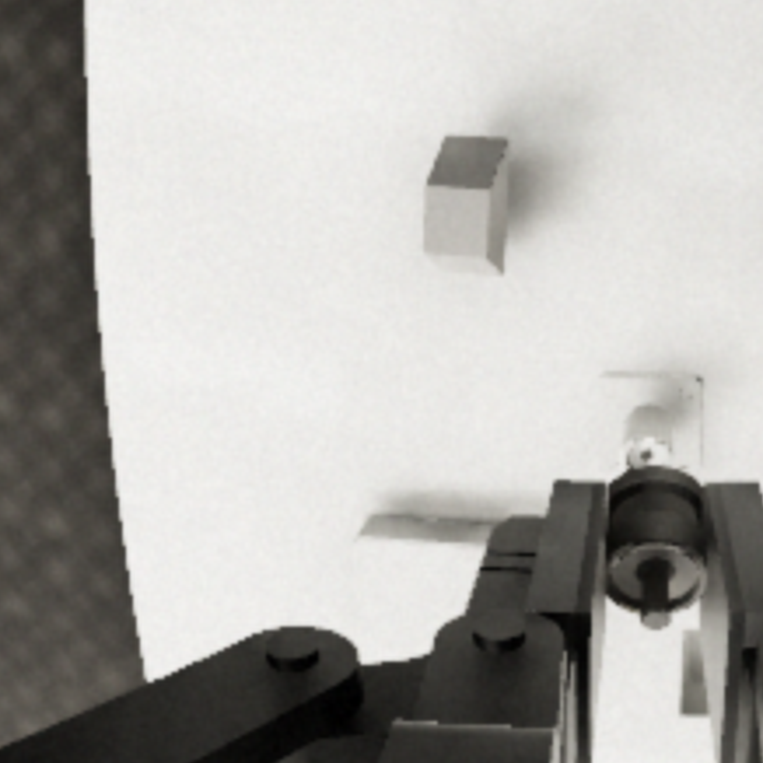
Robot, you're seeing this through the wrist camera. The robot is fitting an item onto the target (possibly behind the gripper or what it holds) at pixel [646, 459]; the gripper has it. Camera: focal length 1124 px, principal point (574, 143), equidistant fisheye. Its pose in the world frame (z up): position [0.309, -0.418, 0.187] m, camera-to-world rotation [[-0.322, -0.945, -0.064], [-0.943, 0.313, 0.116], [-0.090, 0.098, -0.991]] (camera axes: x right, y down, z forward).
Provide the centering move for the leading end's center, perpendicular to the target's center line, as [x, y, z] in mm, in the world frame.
[-2.1, 2.5, 0.0]
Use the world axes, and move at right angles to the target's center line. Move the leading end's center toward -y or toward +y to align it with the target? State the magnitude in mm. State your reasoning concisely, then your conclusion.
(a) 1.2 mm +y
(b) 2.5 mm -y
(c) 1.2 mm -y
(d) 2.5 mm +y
Move to the right ≈ -1.6 mm, along [-0.36, -0.93, 0.00]
Move further from the camera ≈ 2.9 mm, along [-0.93, 0.36, 0.00]
y: -1.6 × -0.93 + 2.9 × 0.36 = 2.5 mm
So: d
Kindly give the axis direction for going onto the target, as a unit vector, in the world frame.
[0.00, 0.00, -1.00]
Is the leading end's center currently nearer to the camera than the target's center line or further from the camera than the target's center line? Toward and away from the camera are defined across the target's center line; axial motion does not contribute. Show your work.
Leading end at (654, 505), target at (646, 459)
Gap along the axis ≈ 23.7 mm
Pushed straight on, it lands at (657, 443)
Its miss has a component of 17.1 px nearer to the camera
Scale that way ≈ 5.97 px/mm
Offset = 17.1 / 5.97 = 2.9 mm
So: Nearer
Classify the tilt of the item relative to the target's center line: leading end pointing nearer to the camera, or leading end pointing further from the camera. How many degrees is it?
16° nearer
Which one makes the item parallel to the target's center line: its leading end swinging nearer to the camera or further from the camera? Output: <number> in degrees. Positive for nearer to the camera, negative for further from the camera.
-16
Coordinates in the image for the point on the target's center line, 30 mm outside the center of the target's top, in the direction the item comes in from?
(639, 544)
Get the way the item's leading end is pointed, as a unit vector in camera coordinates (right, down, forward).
[0.05, -0.36, 0.93]
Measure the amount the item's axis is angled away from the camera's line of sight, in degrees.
40
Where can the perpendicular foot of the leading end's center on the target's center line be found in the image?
(641, 523)
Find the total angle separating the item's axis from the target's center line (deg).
16
